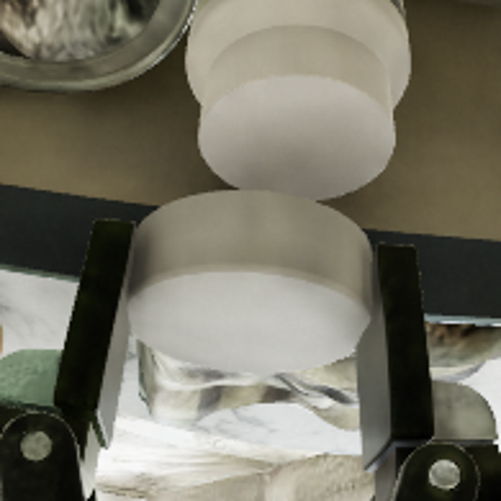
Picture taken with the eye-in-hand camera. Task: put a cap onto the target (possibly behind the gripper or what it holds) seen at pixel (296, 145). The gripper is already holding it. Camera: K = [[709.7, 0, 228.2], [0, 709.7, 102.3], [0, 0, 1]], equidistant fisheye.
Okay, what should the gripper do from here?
Move the cap 8 mm right and 8 mm towards the camera. Then guide it straight on.
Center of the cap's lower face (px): (251, 258)
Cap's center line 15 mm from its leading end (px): (246, 327)
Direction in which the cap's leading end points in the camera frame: [0.08, -0.73, 0.67]
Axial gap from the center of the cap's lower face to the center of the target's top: 23 mm
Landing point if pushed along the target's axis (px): (258, 166)
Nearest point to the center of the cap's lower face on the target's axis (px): (293, 239)
